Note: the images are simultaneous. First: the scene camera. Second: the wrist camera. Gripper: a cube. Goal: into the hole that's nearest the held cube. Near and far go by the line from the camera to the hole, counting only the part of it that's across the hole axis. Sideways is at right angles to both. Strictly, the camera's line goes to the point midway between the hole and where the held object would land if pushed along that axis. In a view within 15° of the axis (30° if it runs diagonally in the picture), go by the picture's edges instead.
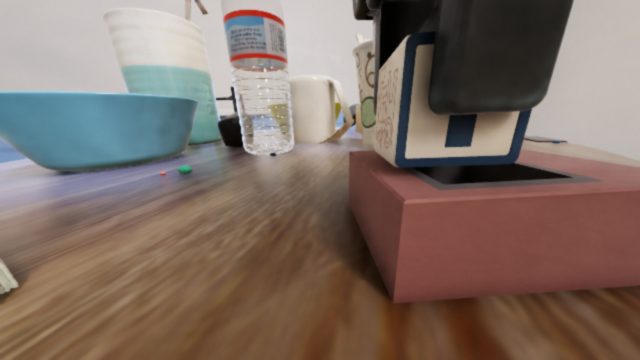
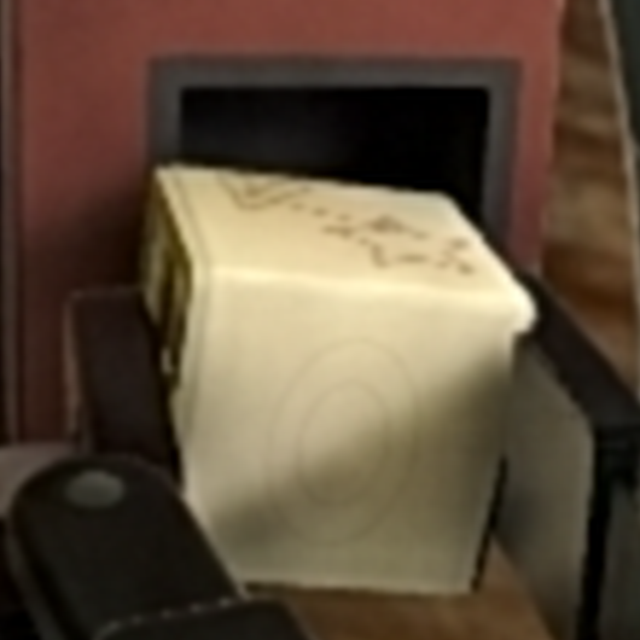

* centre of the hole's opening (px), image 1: (460, 164)
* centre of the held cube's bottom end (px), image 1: (427, 156)
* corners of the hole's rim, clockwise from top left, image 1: (390, 156), (470, 152), (577, 177), (444, 184)
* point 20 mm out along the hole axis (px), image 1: (474, 94)
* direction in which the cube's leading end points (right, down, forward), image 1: [0.05, 0.96, 0.28]
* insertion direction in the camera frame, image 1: [0.04, 0.95, 0.31]
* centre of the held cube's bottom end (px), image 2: (283, 314)
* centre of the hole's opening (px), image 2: (331, 234)
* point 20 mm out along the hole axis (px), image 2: (380, 311)
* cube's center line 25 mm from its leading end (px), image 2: (330, 426)
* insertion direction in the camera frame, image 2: [-0.06, -0.32, 0.94]
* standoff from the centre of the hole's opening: 2 mm
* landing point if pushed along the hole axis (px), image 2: (279, 307)
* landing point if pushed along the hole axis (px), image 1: (426, 162)
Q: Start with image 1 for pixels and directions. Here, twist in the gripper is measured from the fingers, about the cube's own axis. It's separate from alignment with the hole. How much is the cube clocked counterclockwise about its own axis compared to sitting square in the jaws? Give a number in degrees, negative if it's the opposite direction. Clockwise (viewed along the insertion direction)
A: -8
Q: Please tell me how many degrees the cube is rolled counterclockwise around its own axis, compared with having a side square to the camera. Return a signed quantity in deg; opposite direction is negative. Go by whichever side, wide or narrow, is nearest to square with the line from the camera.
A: 25
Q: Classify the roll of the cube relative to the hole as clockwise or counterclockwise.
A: clockwise
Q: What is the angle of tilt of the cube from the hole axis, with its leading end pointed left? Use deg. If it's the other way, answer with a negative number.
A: -1
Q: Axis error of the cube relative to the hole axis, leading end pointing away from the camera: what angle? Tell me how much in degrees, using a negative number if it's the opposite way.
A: -1
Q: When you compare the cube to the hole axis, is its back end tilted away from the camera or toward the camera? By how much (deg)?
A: away, 1°
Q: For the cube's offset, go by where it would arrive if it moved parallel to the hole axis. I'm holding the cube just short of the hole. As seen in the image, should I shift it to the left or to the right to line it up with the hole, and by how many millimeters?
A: To the right, 9 mm
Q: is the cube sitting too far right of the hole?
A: no
